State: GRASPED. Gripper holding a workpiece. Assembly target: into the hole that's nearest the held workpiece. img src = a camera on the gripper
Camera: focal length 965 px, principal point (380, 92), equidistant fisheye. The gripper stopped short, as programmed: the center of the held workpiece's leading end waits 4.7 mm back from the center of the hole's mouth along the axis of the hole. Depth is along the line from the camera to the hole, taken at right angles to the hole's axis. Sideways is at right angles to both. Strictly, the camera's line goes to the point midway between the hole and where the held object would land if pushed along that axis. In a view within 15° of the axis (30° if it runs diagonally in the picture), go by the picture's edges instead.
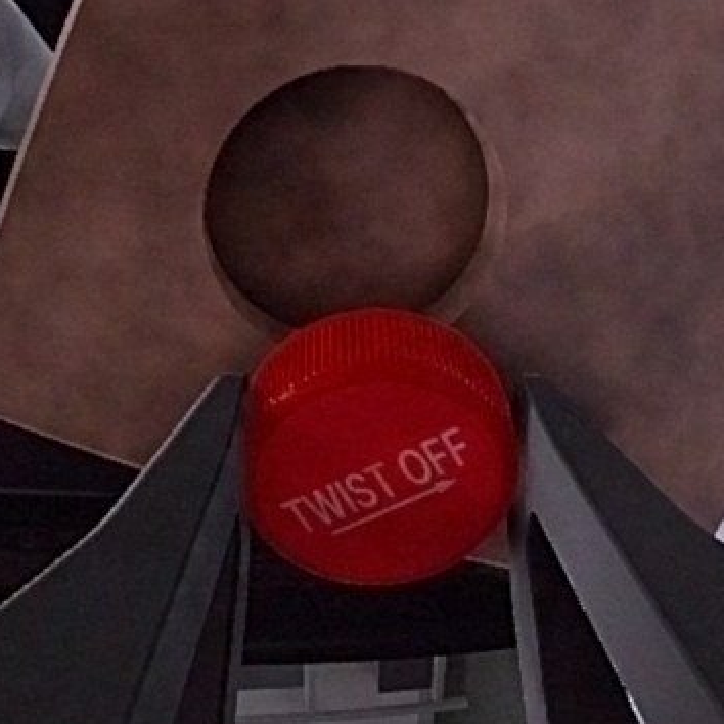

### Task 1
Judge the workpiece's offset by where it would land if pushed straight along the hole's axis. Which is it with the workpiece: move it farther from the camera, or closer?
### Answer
Move it closer to the camera, 22.1 mm.
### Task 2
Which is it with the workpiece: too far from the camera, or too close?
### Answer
Too far from the camera, 22.1 mm.
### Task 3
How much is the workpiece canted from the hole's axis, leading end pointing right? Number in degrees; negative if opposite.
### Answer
8
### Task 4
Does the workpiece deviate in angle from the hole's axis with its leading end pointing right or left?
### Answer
Right
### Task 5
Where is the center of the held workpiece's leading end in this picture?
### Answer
(374, 424)
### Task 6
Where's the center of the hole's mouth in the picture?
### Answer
(358, 218)
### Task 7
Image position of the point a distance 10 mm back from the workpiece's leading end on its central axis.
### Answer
(378, 473)
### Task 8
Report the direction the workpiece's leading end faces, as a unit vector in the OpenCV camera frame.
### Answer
[-0.04, -0.21, 0.98]
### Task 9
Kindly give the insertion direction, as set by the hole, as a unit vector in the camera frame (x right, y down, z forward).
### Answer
[-0.17, -0.14, 0.98]
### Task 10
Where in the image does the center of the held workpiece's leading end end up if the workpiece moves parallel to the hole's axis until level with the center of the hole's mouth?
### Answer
(368, 406)
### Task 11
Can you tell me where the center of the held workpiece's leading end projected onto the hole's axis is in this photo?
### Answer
(364, 230)
